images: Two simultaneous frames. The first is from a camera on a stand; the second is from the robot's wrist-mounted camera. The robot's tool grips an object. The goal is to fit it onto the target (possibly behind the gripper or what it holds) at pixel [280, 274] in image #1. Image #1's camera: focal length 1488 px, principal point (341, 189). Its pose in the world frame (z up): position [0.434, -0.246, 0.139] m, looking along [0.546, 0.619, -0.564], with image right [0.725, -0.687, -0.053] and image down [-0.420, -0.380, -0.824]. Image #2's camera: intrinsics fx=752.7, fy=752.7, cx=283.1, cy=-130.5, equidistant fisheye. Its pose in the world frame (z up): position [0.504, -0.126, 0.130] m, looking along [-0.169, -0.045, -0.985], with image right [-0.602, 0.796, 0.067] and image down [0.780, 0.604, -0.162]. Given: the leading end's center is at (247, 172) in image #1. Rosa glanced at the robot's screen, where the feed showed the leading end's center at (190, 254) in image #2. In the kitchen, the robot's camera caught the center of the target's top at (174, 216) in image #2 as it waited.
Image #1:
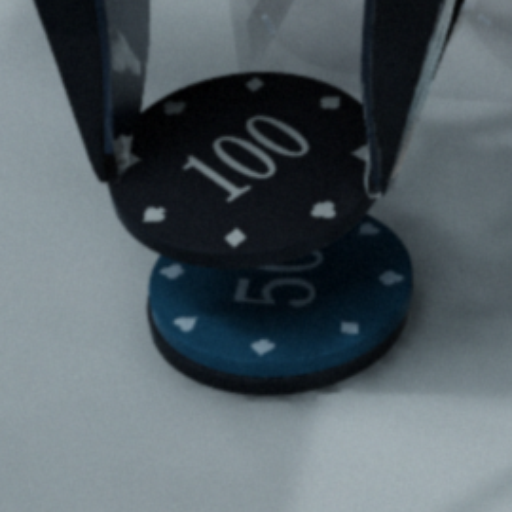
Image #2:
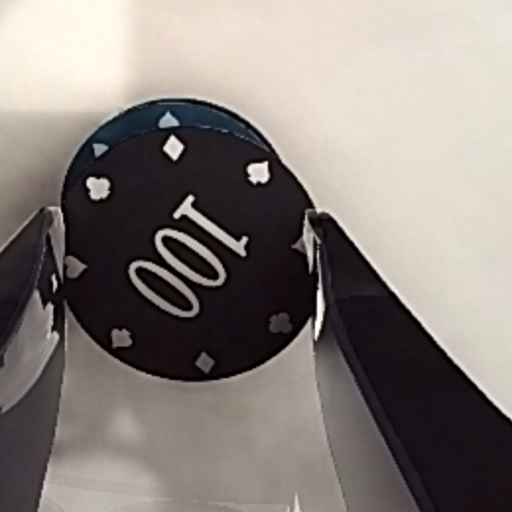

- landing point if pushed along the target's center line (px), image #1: (258, 270)
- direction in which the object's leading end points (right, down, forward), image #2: [-0.06, 0.29, 0.95]
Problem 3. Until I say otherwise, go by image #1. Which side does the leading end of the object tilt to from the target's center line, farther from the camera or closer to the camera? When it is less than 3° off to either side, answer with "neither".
farther
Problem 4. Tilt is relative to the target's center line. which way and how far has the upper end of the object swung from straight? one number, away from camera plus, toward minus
-7°
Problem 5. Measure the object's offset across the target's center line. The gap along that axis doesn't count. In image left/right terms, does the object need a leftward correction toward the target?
No
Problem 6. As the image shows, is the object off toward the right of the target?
No
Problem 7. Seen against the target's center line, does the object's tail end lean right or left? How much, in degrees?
2° left
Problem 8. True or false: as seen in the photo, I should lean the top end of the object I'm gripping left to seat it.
False
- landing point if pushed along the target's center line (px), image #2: (195, 220)
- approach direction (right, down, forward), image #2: [-0.07, 0.16, 0.98]
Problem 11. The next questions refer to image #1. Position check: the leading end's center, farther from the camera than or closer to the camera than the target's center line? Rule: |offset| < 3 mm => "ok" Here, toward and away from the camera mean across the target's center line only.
ok
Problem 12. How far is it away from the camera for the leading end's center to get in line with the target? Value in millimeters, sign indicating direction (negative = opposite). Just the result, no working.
-2
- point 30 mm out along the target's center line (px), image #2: (157, 281)
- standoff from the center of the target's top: 17 mm
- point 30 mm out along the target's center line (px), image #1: (263, 97)
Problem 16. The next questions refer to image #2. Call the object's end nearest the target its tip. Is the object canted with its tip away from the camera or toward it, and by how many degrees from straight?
Tip away from the camera, 7°
